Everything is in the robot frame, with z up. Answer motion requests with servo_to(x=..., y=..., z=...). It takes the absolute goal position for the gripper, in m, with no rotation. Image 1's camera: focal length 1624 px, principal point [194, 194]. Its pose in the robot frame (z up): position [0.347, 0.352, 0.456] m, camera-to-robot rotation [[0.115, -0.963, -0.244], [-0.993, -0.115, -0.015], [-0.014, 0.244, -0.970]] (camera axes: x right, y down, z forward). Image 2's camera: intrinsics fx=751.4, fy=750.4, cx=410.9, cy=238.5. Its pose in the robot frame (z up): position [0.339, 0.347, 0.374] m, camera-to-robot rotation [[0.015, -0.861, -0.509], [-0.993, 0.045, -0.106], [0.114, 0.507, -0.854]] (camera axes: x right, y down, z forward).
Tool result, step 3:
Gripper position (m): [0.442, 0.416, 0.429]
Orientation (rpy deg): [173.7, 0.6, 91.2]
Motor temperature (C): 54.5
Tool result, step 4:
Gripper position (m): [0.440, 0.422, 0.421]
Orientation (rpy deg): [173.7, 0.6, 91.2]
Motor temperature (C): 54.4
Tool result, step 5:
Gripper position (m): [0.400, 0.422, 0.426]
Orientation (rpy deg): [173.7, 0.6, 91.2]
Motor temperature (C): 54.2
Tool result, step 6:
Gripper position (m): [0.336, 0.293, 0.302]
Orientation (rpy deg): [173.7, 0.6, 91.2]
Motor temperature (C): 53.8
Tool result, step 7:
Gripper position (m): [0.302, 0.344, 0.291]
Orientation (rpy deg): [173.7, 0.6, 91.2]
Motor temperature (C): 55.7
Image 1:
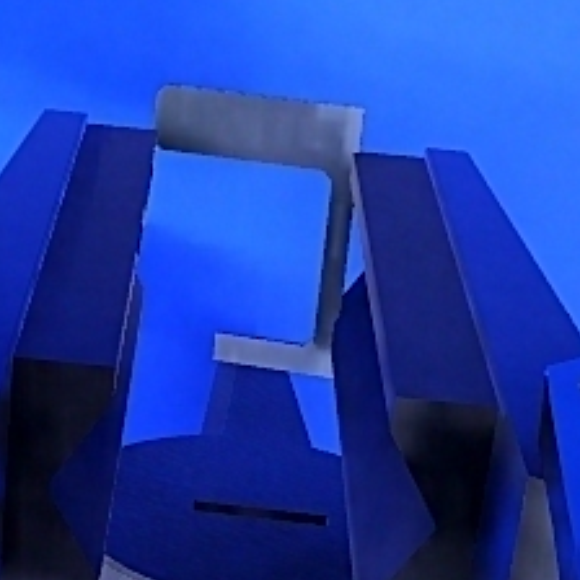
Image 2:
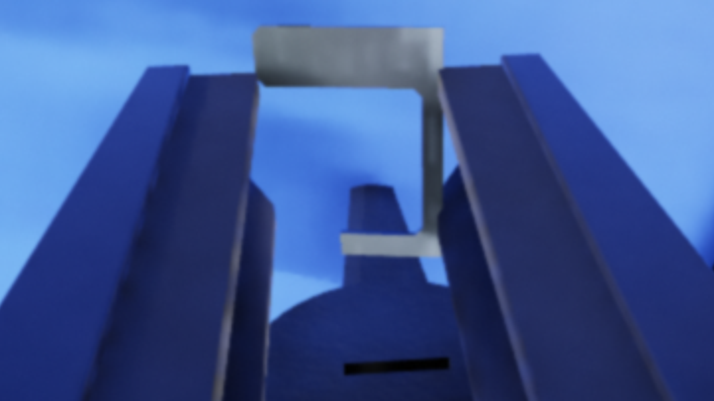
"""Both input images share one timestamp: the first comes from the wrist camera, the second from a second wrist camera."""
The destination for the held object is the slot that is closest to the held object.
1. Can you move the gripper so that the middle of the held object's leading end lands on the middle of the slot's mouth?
servo_to(x=0.287, y=0.344, z=0.296)

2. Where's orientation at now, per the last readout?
[173.7, 0.6, 91.2]

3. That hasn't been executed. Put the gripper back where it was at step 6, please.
servo_to(x=0.336, y=0.293, z=0.302)
